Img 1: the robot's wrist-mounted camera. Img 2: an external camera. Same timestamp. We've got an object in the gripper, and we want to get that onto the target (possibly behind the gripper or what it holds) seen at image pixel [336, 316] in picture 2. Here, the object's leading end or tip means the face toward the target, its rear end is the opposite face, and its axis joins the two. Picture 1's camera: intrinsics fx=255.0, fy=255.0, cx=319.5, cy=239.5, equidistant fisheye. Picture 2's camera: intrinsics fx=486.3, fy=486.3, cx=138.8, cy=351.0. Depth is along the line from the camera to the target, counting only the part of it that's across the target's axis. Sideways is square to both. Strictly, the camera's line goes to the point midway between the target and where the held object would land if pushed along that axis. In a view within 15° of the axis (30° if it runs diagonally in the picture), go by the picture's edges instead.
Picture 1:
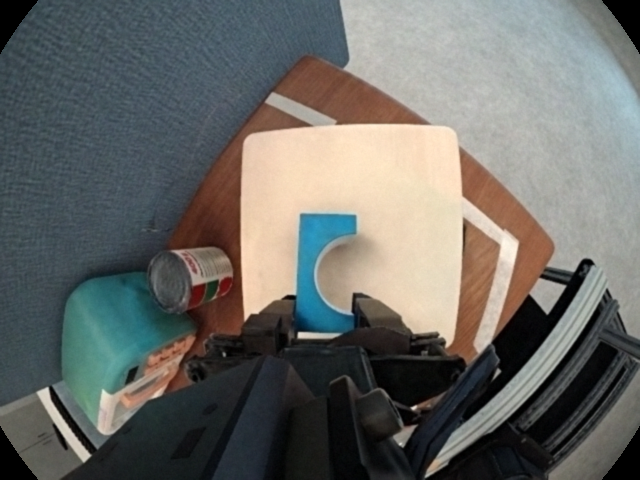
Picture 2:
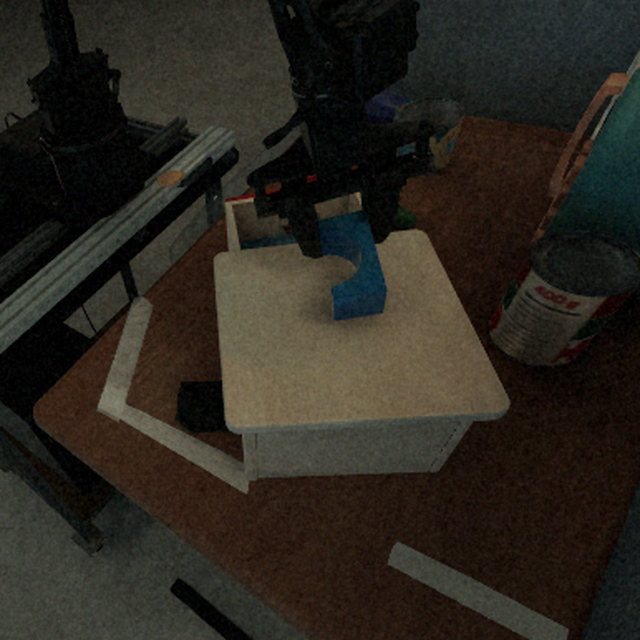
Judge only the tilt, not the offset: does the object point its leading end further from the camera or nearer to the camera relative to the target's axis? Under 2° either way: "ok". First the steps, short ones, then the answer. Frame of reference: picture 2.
If it were straight, the object would be seen about 45° from end-on
It's seen about 31° from end-on
Its rear end leans 45 - 31 = 14° nearer to the camera, so its leading end points further from the camera
Answer: Further
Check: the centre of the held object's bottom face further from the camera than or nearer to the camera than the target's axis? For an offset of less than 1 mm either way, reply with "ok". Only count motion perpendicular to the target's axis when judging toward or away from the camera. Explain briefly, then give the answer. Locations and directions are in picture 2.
Leading end at (349, 277), target at (336, 316)
Gap along the axis ≈ 11.6 mm
Pushed straight on, it lands at (346, 289)
Its miss has a component of 28.1 px further from the camera
Scale that way ≈ 1.13 px/mm
Offset = 28.1 / 1.13 = 24.9 mm
Answer: Further
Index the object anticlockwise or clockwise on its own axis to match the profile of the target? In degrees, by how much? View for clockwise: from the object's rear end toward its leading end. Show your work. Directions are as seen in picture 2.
Across its leading end, its midline runs from (325, 282) to (373, 273)
Matched to the target, that would run from (325, 282) to (373, 273)
So it's rolled about 0°
Answer: 0°
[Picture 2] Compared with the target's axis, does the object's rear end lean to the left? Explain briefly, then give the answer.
Leading end at (349, 277)
20 mm back along its center line: (349, 260)
If it were straight, that would be at (353, 254)
The difference has a component of 2.4 px to the left
At about 1.74 px/mm, that's 2.4 / 1.74 = 1.4 mm
Its rear end leans asin(1.4 / 20) = 4° that way, so its leading end points to the right
Answer: Yes
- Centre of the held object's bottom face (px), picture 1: (327, 275)
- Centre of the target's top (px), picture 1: (347, 237)
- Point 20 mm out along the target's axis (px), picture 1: (344, 238)
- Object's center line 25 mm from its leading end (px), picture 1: (326, 272)
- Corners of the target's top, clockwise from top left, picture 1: (243, 134), (456, 126), (452, 349), (243, 337)
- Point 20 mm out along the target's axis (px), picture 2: (339, 295)
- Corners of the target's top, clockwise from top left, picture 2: (212, 252), (425, 226), (515, 411), (225, 427)
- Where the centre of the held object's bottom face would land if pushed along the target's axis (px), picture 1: (329, 272)
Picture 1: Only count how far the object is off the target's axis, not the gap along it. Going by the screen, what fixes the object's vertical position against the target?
Bring it higher
